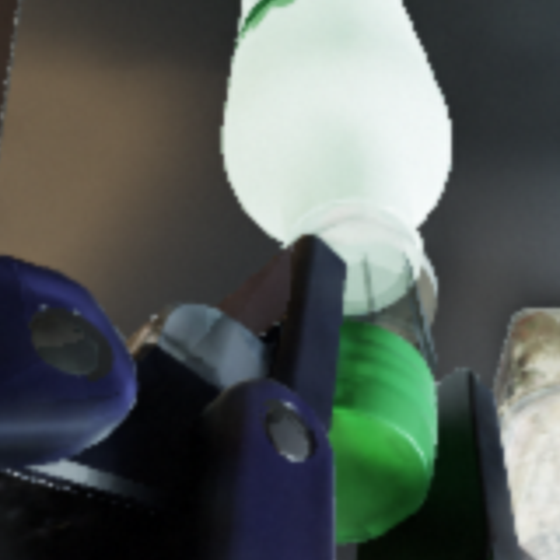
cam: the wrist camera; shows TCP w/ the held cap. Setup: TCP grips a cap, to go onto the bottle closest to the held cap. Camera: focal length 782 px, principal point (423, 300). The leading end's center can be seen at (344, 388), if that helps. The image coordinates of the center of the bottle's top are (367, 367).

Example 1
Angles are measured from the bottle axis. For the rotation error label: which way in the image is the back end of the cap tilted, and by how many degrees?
Left, 8°
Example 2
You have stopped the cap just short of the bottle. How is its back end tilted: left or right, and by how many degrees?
Left, 8°
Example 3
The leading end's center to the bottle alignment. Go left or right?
Right
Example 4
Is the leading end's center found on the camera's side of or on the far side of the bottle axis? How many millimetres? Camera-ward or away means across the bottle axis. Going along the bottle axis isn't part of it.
0 mm
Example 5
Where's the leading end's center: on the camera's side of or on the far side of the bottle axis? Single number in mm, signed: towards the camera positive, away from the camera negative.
0
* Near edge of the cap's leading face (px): (336, 313)
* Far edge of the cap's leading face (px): (350, 453)
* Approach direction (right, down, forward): [-0.14, -0.61, 0.78]
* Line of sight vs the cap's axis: 41°
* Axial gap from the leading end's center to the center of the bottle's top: 4 mm
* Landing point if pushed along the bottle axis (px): (342, 368)
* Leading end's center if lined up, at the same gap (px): (369, 386)
